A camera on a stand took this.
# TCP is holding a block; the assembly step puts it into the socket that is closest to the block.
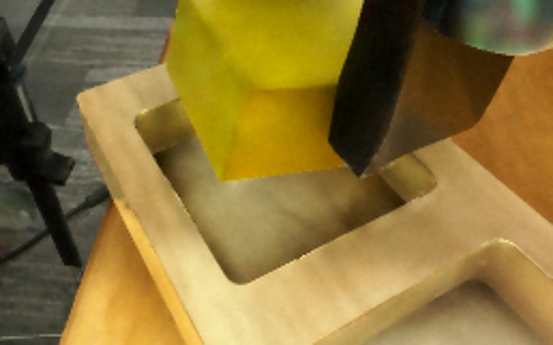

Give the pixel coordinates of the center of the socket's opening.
[275, 148]

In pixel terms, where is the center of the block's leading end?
[279, 112]

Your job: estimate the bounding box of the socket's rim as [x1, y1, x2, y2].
[129, 53, 445, 292]

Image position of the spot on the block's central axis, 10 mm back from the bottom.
[296, 61]

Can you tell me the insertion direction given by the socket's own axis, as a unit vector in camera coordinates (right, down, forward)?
[0.05, 0.72, 0.69]

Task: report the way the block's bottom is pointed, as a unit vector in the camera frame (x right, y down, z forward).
[-0.19, 0.78, 0.60]

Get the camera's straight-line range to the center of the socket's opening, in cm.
9.5 cm

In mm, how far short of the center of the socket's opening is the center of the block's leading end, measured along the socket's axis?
7 mm

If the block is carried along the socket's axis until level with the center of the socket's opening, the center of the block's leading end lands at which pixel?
[278, 141]

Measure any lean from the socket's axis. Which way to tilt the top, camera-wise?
Toward the camera.

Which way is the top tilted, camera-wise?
Away from the camera.

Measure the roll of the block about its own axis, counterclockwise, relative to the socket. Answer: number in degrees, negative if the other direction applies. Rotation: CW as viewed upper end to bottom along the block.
-8

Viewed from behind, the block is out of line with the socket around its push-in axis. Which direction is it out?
Clockwise

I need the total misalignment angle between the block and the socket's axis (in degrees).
15
